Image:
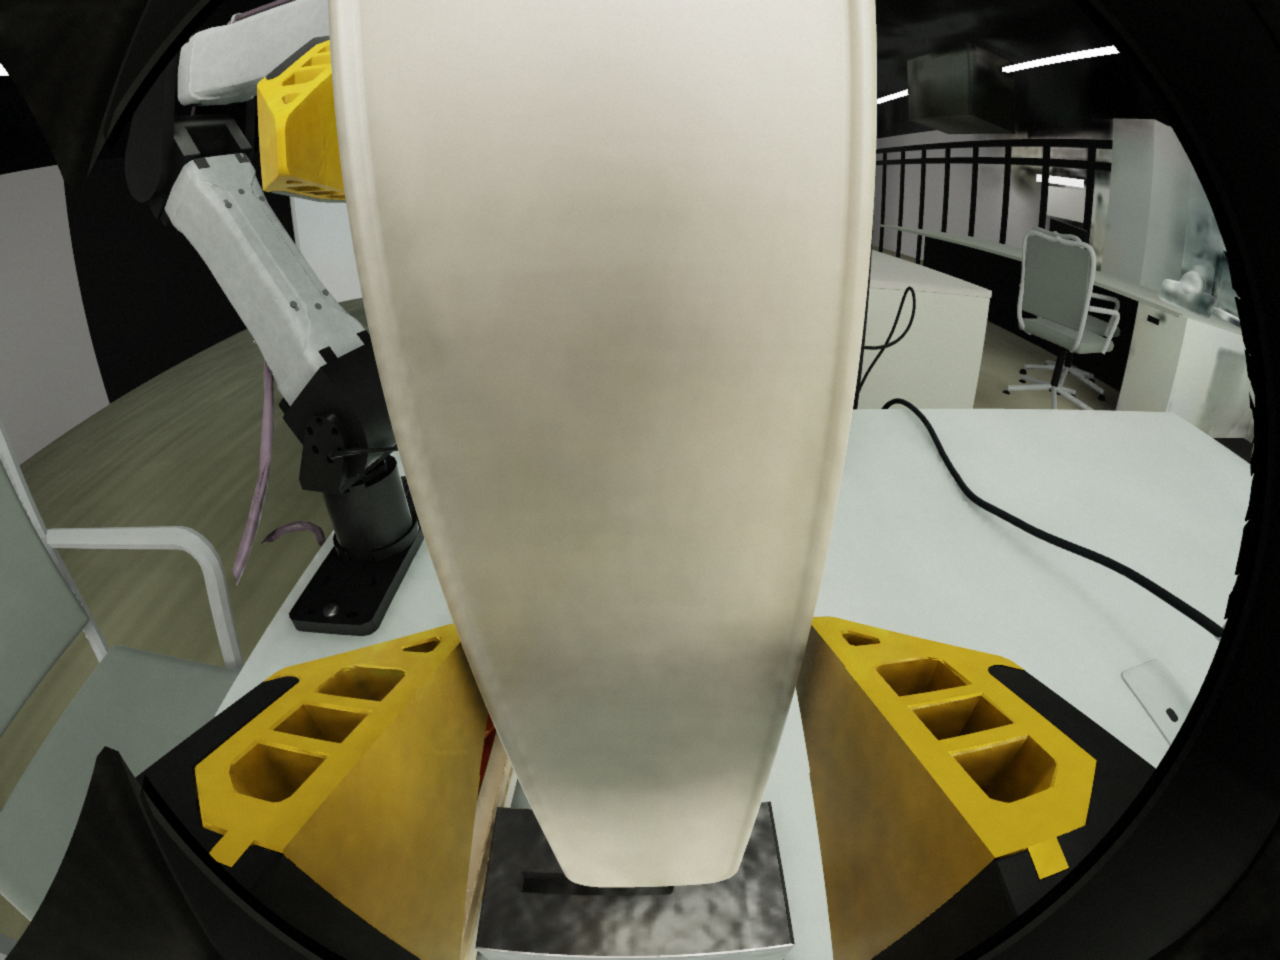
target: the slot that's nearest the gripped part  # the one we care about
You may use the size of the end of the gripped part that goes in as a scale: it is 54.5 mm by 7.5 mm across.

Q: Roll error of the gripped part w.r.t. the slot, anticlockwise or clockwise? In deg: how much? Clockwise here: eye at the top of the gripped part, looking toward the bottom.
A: 0°
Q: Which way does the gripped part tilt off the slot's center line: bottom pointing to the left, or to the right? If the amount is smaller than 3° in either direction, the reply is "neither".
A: neither
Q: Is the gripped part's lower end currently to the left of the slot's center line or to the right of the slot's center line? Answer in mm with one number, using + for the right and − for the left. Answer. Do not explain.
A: 19.8
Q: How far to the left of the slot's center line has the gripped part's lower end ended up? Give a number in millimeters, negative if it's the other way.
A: -19.8
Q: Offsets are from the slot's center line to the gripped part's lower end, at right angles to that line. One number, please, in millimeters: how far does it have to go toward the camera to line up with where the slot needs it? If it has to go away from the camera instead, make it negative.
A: -7.7 mm
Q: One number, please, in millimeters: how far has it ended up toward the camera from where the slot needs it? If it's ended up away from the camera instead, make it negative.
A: +7.7 mm
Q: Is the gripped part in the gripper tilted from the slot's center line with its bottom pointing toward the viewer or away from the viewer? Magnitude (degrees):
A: 3° away
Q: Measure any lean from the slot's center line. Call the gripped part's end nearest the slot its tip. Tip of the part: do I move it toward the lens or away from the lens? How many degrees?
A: Toward the lens, 3°
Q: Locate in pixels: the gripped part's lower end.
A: [651, 877]
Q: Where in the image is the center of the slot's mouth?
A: [594, 883]
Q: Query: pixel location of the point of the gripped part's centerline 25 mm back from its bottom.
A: [649, 854]
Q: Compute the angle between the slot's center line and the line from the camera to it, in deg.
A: 21
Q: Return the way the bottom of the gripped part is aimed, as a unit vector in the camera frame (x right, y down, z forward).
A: [0.04, 0.84, 0.54]
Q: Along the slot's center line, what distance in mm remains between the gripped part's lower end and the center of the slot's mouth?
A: 16.6 mm
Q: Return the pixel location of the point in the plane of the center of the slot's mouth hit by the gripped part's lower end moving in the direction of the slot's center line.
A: [652, 892]
